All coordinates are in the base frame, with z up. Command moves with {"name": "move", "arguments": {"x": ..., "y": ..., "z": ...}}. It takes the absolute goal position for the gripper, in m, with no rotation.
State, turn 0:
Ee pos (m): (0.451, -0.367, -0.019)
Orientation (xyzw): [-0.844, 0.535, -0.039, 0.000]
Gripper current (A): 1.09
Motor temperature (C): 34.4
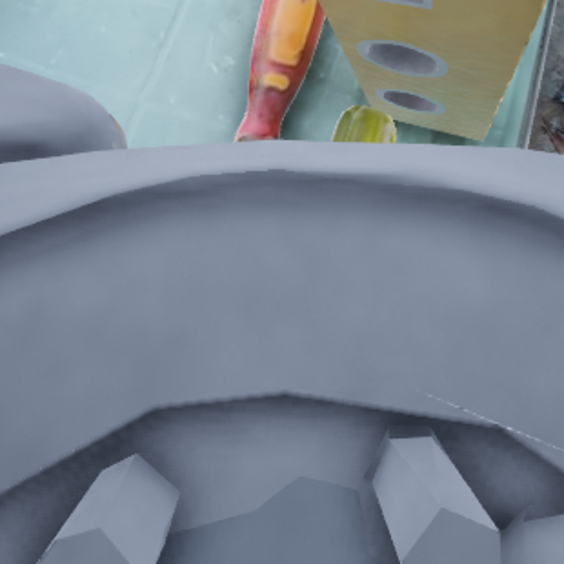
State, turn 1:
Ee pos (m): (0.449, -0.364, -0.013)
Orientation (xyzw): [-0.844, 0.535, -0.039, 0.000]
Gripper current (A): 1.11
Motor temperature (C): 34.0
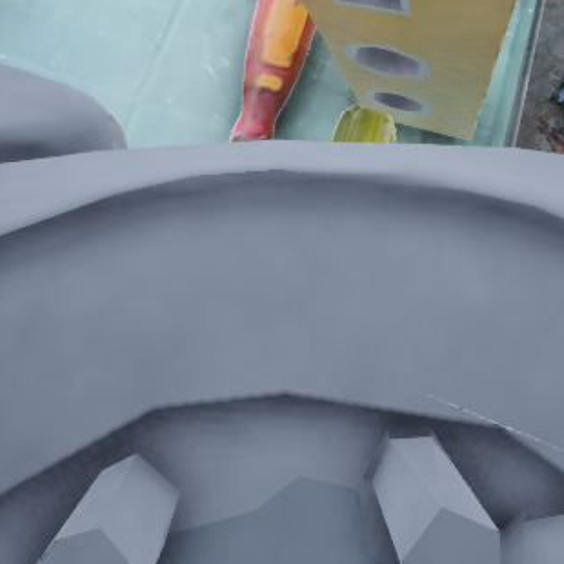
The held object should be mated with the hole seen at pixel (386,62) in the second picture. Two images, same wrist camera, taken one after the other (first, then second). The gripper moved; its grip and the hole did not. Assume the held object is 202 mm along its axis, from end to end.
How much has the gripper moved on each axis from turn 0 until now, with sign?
(-0.002, 0.003, 0.006)
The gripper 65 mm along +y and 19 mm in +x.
{"name": "move", "arguments": {"x": 0.468, "y": -0.299, "z": -0.013}}
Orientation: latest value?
[-0.844, 0.535, -0.039, 0.000]
